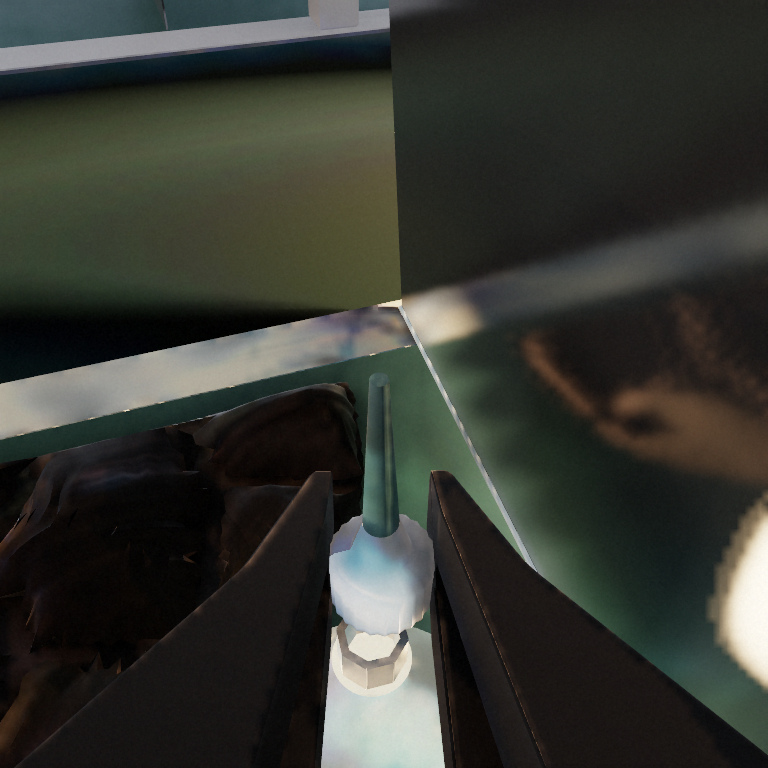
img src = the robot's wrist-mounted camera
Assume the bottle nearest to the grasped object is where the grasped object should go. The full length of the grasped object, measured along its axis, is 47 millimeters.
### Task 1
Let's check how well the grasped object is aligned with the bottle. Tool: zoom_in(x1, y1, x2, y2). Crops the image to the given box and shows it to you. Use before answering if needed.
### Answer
zoom_in(230, 408, 590, 768)
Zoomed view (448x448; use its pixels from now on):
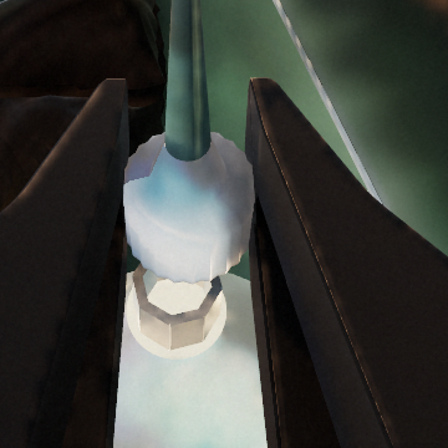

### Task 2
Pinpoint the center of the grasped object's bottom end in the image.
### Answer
[188, 223]

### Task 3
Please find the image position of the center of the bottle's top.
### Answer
[177, 281]

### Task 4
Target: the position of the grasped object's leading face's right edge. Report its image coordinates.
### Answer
[254, 224]

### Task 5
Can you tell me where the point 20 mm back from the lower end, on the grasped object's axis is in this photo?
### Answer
[187, 133]

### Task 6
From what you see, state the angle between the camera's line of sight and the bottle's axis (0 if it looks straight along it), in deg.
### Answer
27

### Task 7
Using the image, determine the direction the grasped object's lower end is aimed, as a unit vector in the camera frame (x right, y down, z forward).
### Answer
[0.01, 0.69, 0.72]

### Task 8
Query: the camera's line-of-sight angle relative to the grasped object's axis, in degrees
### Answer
29

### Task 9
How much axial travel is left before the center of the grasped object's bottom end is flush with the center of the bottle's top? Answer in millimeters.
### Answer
14.9 mm

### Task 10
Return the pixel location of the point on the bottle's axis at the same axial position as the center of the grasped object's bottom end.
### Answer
[178, 225]

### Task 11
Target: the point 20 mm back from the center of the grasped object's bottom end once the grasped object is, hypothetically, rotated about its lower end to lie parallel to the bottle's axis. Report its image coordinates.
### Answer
[192, 129]

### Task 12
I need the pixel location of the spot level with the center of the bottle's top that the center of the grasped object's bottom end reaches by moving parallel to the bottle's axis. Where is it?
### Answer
[186, 279]

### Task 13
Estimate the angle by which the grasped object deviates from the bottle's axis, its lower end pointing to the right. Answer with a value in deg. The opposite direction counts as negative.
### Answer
1

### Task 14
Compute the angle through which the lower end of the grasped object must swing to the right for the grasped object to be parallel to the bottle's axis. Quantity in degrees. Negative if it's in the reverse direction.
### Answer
-1

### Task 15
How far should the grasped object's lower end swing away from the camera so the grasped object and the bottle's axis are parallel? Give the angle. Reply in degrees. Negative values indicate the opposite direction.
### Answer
-1

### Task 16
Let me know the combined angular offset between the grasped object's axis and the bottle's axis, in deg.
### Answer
2
